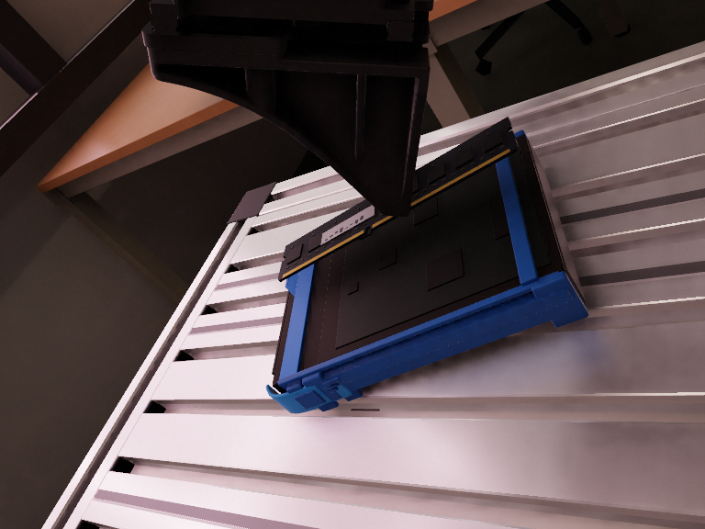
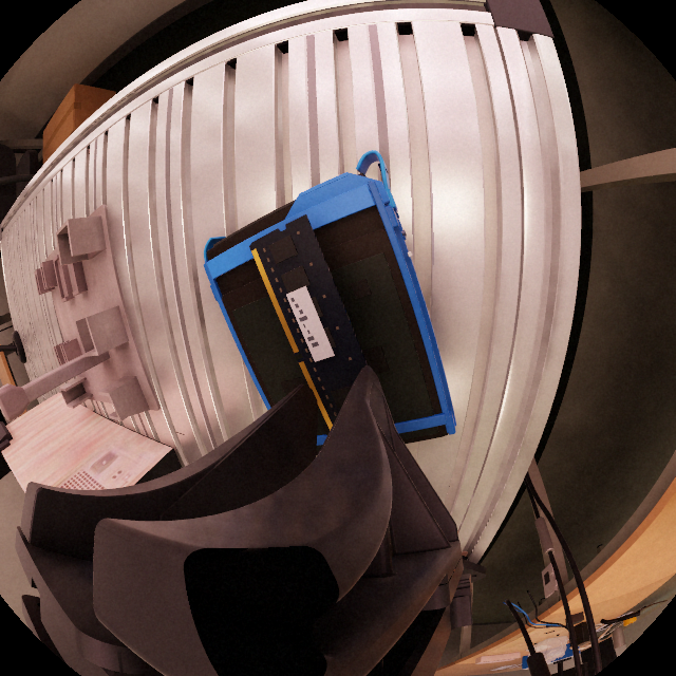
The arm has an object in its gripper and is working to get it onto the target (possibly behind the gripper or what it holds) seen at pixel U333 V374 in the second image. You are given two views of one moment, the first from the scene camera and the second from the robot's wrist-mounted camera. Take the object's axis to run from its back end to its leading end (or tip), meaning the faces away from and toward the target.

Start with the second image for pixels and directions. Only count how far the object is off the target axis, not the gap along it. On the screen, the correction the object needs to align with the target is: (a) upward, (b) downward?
(b) downward

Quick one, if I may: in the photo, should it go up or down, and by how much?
Down, 14.2 mm

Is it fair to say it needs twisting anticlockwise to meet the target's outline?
No

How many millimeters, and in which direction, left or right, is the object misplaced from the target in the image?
6.3 mm, right

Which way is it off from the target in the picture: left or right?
Right

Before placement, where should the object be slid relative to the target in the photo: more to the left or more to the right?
It should be slid more to the left.

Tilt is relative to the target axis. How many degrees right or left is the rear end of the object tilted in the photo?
2° right.

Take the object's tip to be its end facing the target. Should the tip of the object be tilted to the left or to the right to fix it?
The tip should be tilted to the right.

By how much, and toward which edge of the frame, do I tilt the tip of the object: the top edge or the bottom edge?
3° toward the top edge
